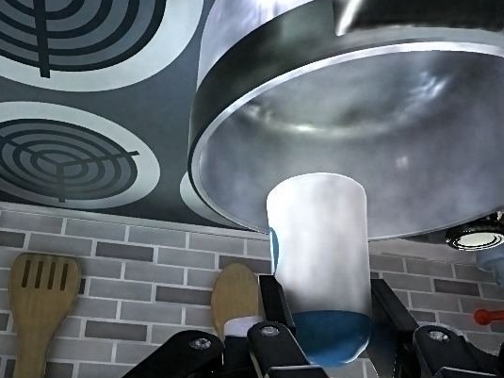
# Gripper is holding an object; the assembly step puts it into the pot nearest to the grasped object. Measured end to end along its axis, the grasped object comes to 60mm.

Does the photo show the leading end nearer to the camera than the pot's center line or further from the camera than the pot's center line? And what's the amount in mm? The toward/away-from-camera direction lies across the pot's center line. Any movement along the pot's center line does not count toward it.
5.7 mm further
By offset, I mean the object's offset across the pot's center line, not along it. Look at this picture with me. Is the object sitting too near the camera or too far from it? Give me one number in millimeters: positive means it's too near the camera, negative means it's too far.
-5.7 mm
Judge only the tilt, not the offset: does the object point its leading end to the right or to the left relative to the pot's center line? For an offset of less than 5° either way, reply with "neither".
neither
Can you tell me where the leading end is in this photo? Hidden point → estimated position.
(314,193)
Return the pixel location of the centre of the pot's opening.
(369,176)
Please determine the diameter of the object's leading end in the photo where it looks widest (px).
94
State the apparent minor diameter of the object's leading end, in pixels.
42
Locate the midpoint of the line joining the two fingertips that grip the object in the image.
(317,302)
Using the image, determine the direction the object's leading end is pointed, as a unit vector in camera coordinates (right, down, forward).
[0.03, -0.91, 0.41]
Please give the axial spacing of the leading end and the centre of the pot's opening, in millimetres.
1.4
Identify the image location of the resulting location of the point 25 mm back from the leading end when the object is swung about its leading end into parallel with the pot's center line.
(319,259)
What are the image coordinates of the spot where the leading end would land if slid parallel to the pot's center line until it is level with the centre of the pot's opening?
(314,189)
